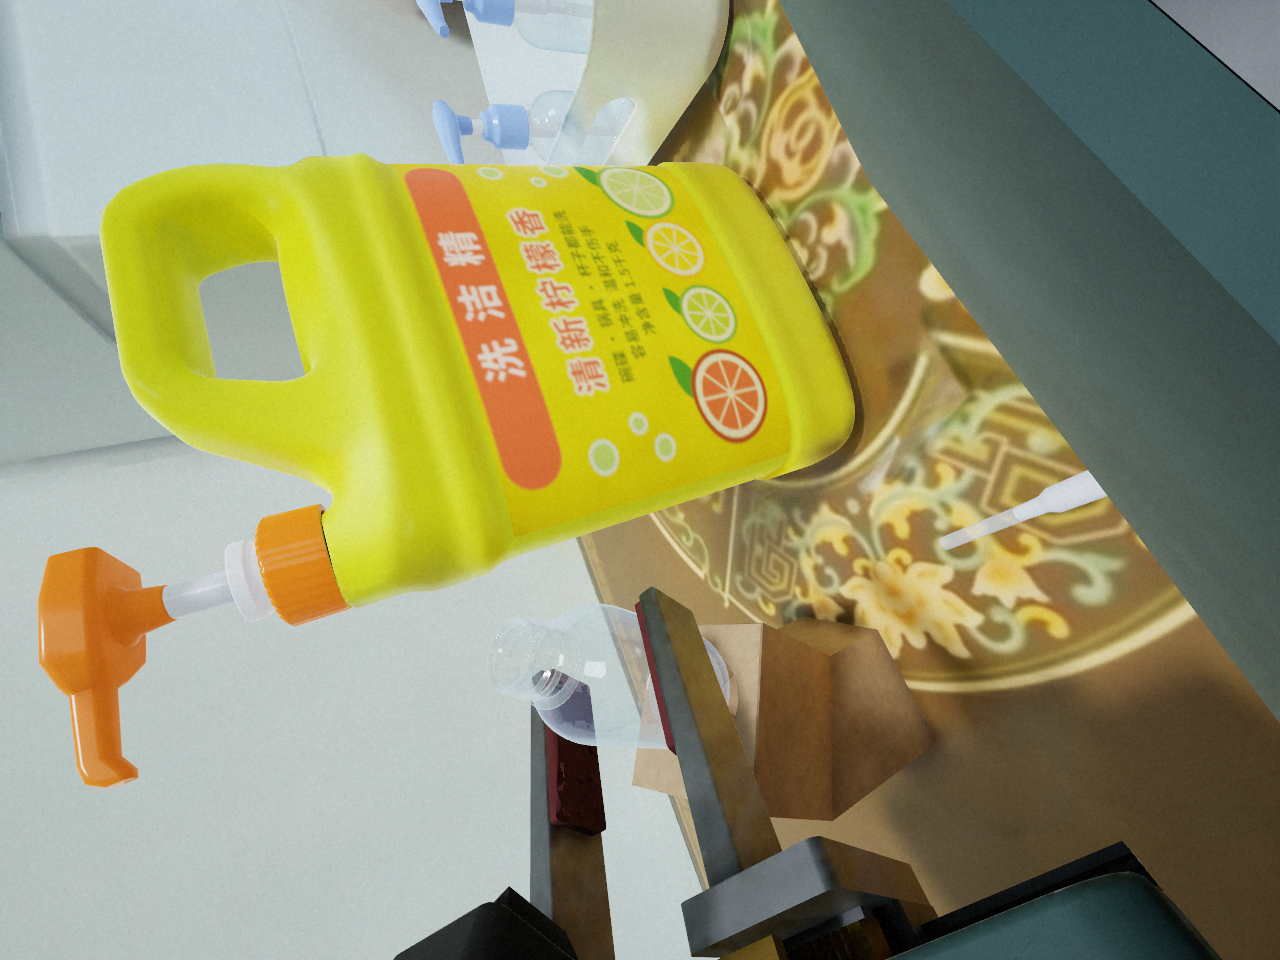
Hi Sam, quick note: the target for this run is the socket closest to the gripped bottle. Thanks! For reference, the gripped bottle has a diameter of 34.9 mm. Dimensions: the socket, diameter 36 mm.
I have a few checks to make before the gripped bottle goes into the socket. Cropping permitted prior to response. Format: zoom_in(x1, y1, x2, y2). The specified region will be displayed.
zoom_in(330, 360, 930, 960)
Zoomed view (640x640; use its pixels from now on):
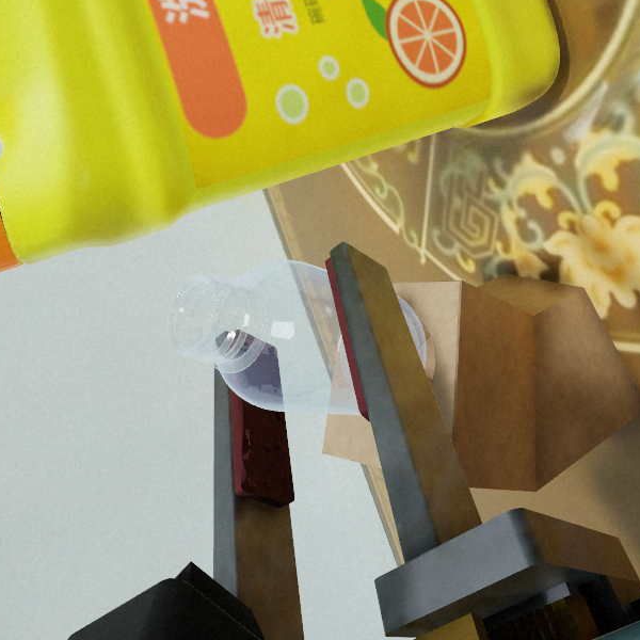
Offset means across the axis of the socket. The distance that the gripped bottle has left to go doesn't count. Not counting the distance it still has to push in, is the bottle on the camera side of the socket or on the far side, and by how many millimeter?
On the camera side, 15.6 mm.
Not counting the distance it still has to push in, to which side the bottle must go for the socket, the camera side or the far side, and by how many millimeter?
To the far side, 15.6 mm.
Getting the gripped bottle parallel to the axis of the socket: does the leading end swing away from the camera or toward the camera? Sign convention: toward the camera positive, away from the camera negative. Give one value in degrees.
6
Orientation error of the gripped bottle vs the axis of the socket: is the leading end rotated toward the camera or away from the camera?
away
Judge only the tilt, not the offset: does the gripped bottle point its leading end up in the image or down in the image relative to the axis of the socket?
up
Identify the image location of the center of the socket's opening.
[391, 361]
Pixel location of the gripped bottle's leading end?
[380, 351]
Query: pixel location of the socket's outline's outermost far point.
[354, 350]
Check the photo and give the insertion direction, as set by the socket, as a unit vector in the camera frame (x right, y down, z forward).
[0.67, 0.43, 0.60]
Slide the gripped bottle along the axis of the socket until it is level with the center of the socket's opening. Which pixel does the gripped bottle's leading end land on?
[428, 365]
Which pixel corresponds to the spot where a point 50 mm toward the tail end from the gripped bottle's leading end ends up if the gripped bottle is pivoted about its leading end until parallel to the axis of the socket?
[255, 314]
